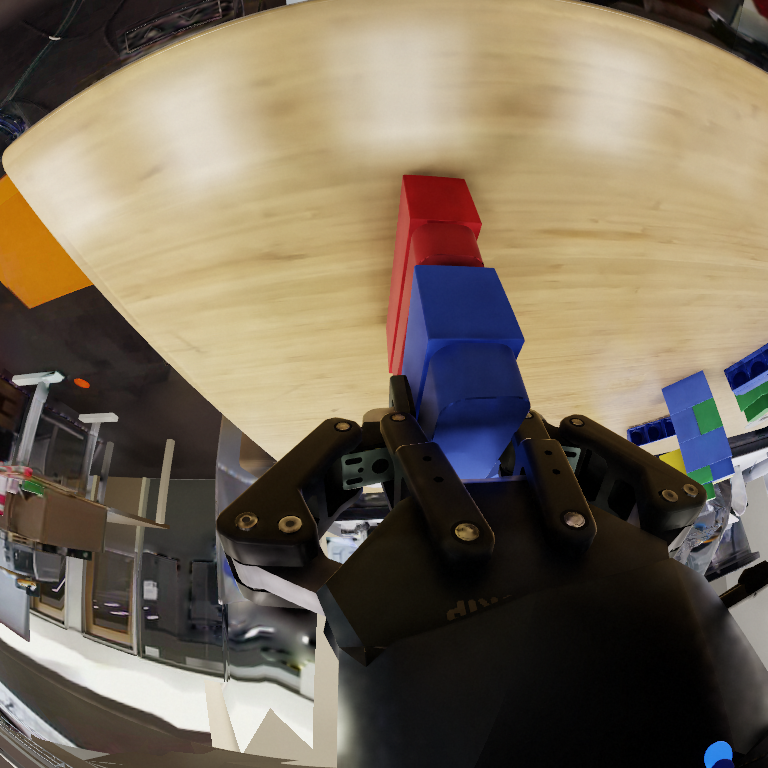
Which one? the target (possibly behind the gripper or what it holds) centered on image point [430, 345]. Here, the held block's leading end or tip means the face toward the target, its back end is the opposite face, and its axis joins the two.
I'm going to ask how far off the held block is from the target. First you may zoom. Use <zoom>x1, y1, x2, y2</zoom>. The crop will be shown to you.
<zoom>300, 190, 650, 540</zoom>
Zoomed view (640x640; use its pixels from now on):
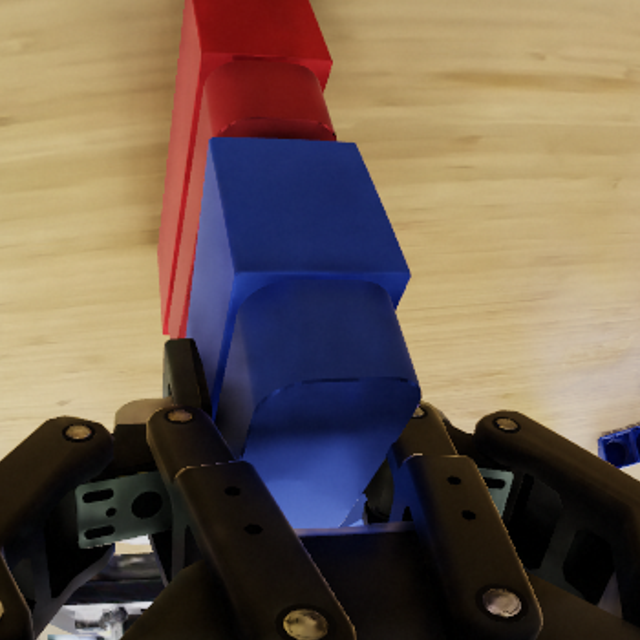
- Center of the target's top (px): (237, 284)
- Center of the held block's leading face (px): (243, 334)
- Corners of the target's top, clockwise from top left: (216, 115), (348, 123), (248, 382), (168, 383)
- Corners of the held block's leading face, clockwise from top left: (208, 136), (357, 142), (261, 448), (171, 451)
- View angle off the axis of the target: 56°
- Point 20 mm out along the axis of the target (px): (245, 347)
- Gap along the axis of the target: 16.1 mm
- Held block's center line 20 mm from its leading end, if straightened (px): (252, 402)
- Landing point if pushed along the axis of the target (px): (237, 284)

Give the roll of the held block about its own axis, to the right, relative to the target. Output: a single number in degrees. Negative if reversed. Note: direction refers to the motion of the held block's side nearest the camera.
-1

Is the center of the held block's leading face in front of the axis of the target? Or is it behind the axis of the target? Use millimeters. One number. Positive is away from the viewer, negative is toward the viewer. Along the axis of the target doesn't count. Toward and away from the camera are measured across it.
-0.1

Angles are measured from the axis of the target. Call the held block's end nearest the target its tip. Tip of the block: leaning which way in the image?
Left

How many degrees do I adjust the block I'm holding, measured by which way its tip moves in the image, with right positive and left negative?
2°

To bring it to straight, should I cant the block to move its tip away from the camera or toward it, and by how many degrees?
Tip toward the camera, 8°

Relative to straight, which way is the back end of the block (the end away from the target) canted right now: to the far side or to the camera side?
Camera side
